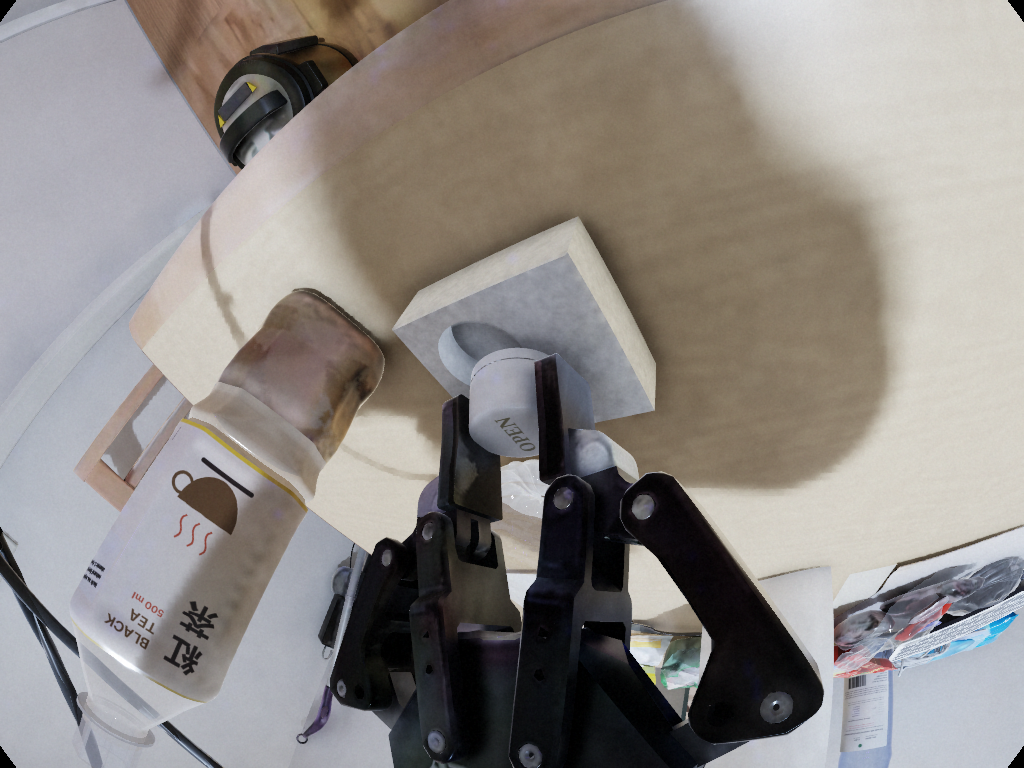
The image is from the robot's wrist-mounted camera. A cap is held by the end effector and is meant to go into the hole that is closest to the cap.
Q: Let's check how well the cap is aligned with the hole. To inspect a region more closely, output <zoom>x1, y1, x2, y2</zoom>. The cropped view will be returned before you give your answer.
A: <zoom>380, 230, 700, 550</zoom>
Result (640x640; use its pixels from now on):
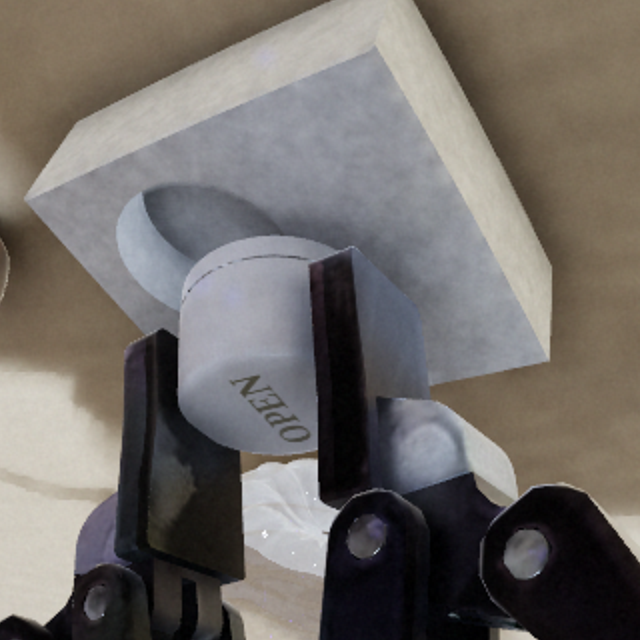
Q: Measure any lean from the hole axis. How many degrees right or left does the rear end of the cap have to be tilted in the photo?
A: 14° left.
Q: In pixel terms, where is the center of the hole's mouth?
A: (204, 256)
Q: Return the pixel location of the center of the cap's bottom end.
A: (276, 300)
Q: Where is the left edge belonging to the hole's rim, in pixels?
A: (116, 223)
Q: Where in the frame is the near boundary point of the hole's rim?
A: (226, 190)
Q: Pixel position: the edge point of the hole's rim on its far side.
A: (185, 313)
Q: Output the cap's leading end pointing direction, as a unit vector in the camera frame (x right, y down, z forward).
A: [0.03, -0.79, 0.62]
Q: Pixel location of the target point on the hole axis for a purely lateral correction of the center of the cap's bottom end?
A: (197, 273)
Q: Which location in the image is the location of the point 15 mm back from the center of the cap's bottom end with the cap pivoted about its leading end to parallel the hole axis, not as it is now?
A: (253, 368)
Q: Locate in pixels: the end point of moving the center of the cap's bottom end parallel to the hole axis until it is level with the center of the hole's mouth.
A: (282, 283)
